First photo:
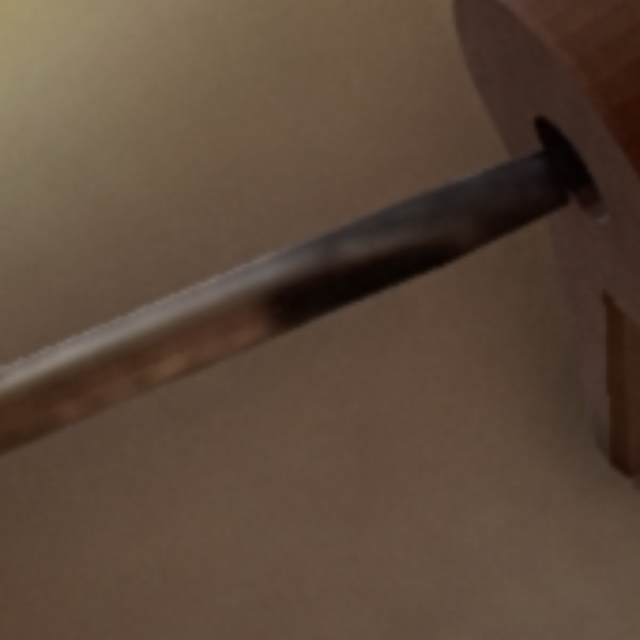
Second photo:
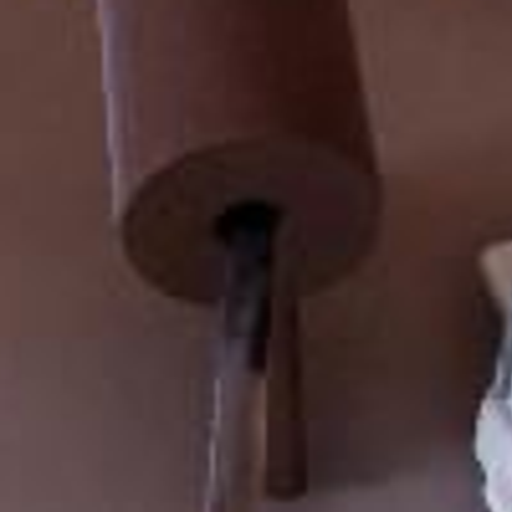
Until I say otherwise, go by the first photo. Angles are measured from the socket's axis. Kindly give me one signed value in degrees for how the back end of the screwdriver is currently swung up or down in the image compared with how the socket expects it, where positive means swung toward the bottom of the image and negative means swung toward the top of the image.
-9°
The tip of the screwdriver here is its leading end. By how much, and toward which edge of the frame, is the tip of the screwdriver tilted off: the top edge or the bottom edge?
9° toward the bottom edge
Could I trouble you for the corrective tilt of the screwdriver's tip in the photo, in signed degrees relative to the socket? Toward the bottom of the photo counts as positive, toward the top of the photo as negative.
-9°
